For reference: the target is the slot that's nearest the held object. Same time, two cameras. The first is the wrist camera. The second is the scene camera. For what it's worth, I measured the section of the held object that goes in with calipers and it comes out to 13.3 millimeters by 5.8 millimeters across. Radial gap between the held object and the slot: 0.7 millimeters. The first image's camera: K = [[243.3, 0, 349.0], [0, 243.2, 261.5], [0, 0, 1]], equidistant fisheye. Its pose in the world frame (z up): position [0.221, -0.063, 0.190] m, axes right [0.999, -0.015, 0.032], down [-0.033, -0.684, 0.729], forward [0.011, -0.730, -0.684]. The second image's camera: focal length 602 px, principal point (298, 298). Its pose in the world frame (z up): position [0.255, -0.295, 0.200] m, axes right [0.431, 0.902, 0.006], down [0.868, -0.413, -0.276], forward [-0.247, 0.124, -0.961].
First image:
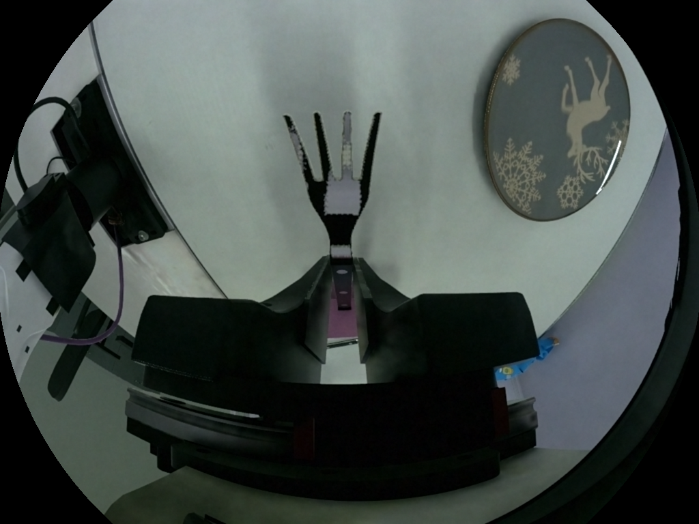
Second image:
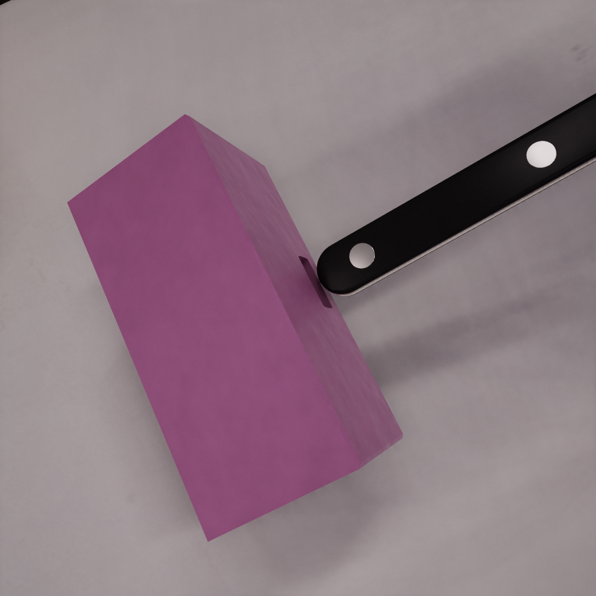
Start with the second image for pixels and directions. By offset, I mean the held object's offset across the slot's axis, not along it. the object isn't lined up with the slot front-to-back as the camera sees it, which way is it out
back, away from the camera
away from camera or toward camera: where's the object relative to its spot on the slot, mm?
away from camera, 1.6 mm
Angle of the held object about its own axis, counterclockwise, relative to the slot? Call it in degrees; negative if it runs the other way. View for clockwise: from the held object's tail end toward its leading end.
-2
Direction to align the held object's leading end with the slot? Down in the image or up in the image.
Up
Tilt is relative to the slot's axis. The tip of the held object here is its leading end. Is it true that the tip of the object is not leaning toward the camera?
No
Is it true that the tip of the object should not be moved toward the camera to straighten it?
Yes
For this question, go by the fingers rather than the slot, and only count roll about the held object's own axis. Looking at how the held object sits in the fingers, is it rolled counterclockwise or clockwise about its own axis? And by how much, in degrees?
0 degrees
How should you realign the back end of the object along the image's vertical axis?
Tilt it up
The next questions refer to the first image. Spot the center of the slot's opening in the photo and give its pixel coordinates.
(344, 306)
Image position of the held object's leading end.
(344, 304)
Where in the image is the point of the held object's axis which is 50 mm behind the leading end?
(343, 291)
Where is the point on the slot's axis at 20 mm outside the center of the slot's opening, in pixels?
(343, 303)
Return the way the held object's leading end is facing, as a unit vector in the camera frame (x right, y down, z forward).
[-0.01, 0.38, 0.92]
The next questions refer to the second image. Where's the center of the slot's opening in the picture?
(315, 282)
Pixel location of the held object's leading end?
(321, 282)
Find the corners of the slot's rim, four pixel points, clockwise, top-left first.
(297, 254), (307, 258), (333, 308), (324, 307)
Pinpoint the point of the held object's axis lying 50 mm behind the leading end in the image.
(505, 178)
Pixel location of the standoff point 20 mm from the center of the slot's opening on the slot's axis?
(384, 240)
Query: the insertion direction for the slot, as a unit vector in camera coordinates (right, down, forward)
[-0.82, 0.49, 0.28]
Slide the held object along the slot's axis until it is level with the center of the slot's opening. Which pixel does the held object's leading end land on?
(318, 283)
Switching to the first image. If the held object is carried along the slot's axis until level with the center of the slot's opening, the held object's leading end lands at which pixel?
(344, 305)
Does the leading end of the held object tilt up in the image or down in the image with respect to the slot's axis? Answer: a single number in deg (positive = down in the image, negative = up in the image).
4
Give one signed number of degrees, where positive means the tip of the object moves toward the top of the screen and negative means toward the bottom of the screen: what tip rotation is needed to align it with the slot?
4
